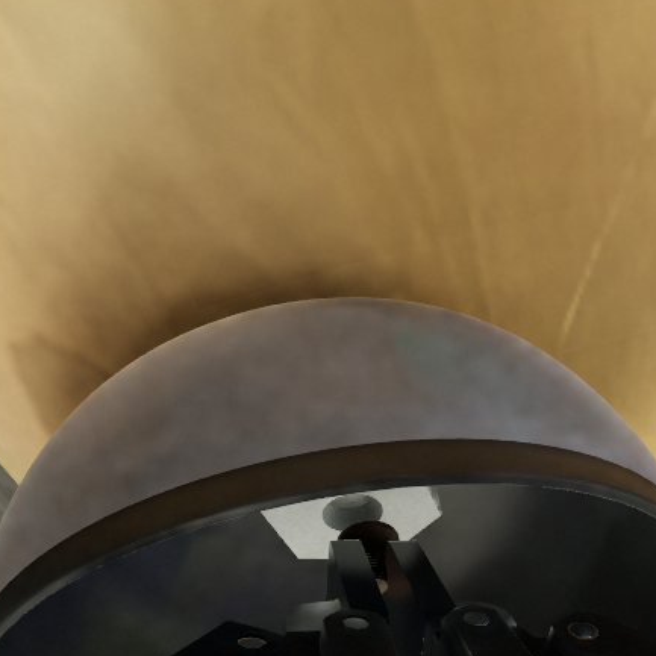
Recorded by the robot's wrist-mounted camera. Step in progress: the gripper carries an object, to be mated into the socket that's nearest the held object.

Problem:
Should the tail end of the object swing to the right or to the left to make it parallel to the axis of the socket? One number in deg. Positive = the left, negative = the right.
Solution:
+1
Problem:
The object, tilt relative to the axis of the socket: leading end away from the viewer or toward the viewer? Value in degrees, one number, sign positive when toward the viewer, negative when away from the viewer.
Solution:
-4
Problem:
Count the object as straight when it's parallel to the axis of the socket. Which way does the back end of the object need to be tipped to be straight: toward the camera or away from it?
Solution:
The back end needs to be tipped away from the camera.
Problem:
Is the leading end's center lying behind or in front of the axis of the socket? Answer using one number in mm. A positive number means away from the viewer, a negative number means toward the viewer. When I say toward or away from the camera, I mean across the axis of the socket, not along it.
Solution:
-8.5
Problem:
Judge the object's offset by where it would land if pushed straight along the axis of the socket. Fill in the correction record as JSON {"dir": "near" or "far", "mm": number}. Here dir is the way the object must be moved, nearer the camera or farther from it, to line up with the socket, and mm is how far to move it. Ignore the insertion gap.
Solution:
{"dir": "far", "mm": 8.5}
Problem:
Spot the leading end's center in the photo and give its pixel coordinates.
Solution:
[367, 540]
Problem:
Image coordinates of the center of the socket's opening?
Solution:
[352, 513]
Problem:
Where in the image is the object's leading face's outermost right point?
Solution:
[398, 536]
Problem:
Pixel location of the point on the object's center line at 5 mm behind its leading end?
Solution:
[369, 556]
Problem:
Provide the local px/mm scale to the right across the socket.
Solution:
3.8
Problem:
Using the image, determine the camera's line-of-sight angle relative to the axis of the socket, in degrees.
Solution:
52°
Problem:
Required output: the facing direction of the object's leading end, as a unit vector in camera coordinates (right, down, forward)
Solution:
[-0.02, -0.67, 0.74]
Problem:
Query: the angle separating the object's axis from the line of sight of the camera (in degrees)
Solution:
50°
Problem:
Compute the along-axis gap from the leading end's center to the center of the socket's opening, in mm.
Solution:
15.4 mm
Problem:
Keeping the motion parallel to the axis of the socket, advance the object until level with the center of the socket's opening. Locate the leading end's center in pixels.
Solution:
[361, 491]
